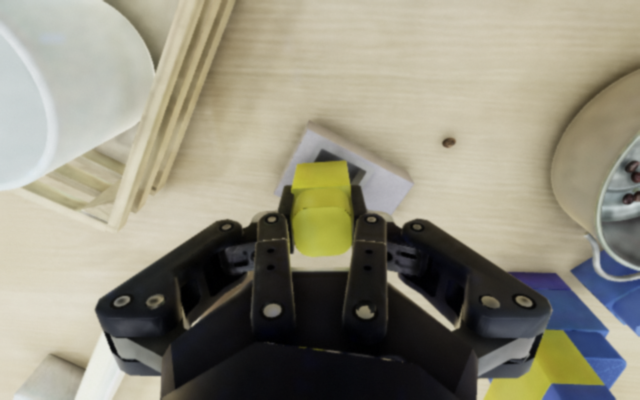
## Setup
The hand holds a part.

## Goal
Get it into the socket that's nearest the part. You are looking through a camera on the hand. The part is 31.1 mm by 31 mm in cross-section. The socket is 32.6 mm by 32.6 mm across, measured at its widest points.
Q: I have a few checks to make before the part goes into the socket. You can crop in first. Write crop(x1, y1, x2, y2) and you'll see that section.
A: crop(230, 100, 390, 260)
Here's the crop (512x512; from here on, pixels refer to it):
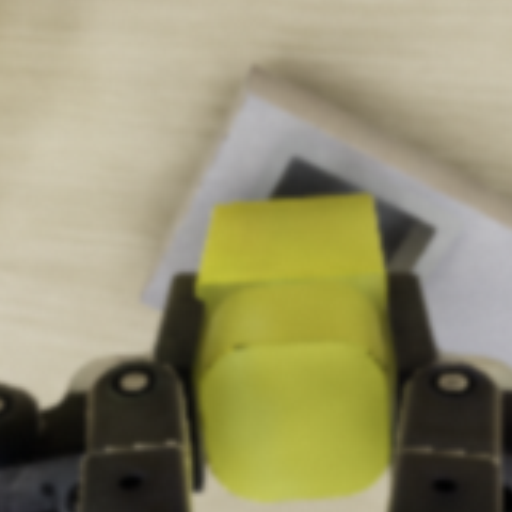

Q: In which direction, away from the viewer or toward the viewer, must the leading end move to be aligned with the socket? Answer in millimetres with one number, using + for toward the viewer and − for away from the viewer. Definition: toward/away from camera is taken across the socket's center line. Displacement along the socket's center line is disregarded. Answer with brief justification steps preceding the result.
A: Leading end at [298, 271], socket at [327, 259]
Gap along the axis ≈ 1.5 mm
Pushed straight in, it lands at [298, 268]
Its miss has a component of 8.7 px away from the viewer
Scale that way ≈ 4.51 px/mm
Offset = 8.7 / 4.51 = 1.9 mm
Final answer: 1.9

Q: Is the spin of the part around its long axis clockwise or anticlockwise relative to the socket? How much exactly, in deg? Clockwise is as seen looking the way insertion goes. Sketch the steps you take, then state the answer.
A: Across its leading end, its midline runs from [221, 277] to [375, 266]
Matched to the socket, that would run from [229, 237] to [365, 304]
So it's rolled about 32° anticlockwise
Final answer: anticlockwise, 32 degrees

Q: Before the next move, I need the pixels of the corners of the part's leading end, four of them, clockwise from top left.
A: [213, 204], [372, 192], [379, 335], [229, 344]

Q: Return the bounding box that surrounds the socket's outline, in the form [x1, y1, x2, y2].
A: [218, 154, 439, 354]

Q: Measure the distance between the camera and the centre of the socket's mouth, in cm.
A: 20.8 cm

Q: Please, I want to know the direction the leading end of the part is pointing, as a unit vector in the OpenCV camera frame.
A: [0.01, -0.44, 0.90]

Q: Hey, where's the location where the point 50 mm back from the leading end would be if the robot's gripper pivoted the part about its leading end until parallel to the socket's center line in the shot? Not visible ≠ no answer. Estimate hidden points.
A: [297, 406]
